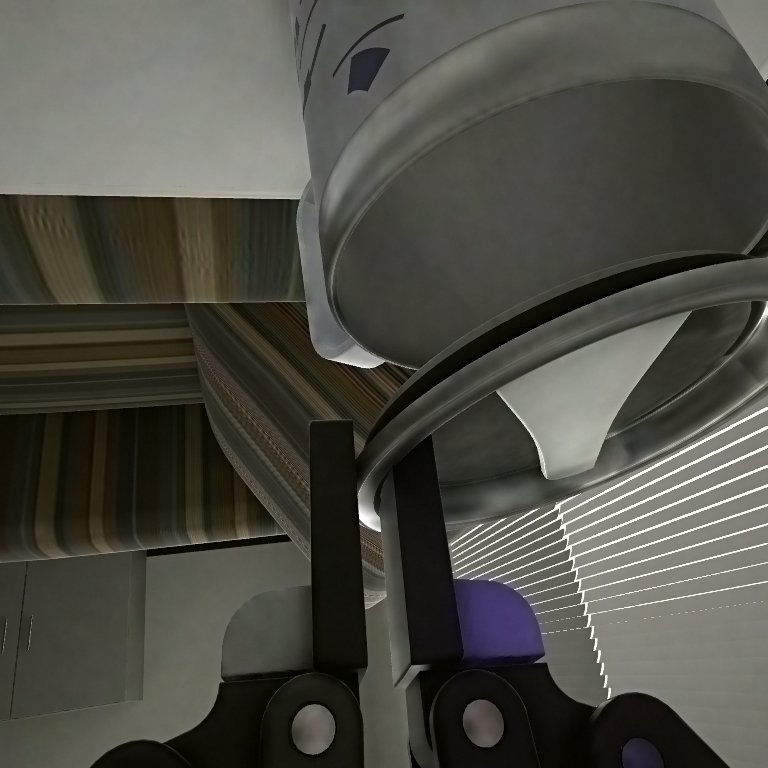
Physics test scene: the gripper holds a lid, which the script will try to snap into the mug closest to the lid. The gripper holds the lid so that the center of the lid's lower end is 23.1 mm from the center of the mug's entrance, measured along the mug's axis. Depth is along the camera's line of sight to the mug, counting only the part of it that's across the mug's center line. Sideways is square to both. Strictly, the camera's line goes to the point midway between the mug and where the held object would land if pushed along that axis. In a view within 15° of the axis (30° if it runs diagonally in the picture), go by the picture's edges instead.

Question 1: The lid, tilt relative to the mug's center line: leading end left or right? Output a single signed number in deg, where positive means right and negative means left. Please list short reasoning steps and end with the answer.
Leading end at [559, 392]
10 mm back along its center line: [582, 436]
If it were straight, that would be at [573, 439]
The difference has a component of 8.7 px right
At about 5.5 px/mm, that's 8.7 / 5.5 = 1.6 mm
Its tail end leans asin(1.6 / 10) = 9° that way, so its leading end points left
=> -9
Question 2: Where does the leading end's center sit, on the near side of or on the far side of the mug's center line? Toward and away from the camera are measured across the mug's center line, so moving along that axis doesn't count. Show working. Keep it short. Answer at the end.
Leading end at [559, 392], mug at [547, 271]
Gap along the axis ≈ 23.1 mm
Pushed straight in, it lands at [529, 295]
Its miss has a component of 17.0 px to the far side
Scale that way ≈ 2.51 px/mm
Offset = 17.0 / 2.51 = 6.8 mm
=> far side
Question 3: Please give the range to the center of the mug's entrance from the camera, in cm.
12.6 cm
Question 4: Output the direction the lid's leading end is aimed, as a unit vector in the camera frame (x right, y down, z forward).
[-0.30, -0.84, 0.46]
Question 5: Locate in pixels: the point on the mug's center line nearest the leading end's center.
[580, 372]
